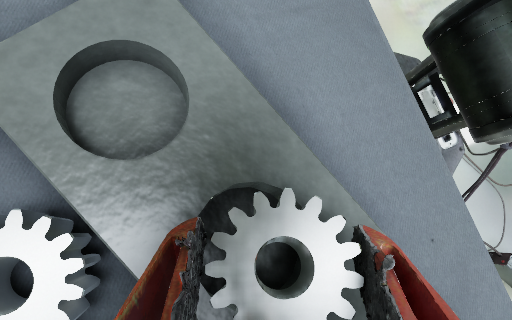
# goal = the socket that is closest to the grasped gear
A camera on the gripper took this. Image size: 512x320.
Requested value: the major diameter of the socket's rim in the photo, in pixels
131
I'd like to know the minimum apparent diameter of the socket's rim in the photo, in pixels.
123
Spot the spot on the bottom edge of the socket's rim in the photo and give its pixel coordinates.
(243, 312)
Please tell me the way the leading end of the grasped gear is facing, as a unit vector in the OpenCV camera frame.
[0.00, 0.28, 0.96]
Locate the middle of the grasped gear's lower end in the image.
(278, 265)
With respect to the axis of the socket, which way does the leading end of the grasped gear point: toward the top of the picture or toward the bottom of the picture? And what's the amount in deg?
1.1° down
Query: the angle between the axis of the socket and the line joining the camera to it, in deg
14.2
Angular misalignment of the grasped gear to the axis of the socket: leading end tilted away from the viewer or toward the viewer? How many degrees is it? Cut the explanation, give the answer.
14.5° away
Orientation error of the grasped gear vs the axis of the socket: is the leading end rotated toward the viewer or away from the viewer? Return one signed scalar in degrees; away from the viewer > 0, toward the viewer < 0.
14.5
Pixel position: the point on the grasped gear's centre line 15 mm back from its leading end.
(281, 266)
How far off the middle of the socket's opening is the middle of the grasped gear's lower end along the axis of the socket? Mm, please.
Can't tell exactly when looking along the axis: probably 0 to 12 mm. A look from the side would help.
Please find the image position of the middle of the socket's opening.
(255, 244)
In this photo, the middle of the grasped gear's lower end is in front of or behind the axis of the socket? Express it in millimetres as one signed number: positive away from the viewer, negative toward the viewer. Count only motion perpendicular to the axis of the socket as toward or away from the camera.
7.2
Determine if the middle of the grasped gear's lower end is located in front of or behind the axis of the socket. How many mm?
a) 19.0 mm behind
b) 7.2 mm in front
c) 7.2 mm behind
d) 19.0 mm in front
c
